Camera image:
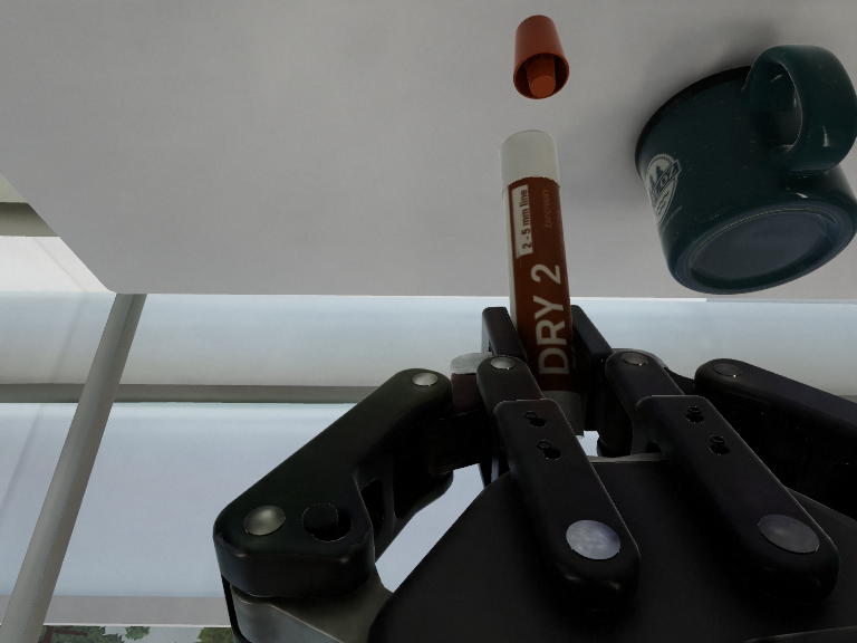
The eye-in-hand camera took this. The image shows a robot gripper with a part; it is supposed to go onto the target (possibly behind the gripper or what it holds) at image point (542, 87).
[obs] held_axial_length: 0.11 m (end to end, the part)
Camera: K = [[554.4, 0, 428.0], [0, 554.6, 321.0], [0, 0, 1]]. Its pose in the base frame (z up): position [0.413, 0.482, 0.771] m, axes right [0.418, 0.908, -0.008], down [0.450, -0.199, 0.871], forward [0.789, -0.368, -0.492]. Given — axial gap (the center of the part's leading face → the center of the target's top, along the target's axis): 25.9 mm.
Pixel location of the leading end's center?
(527, 146)
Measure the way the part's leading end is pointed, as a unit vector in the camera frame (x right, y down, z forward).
[-0.01, -0.94, 0.34]
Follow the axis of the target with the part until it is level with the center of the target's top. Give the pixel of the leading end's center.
(521, 92)
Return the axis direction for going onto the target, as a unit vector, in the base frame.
[0.00, 0.00, -1.00]
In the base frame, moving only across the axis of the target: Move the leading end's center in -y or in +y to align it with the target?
+y
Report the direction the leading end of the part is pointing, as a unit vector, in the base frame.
[-0.16, 0.05, -0.98]
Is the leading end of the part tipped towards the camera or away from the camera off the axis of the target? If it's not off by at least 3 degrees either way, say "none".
towards
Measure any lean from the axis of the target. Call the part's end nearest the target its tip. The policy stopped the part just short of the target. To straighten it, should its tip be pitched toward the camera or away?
Its tip should be pitched away from the camera.
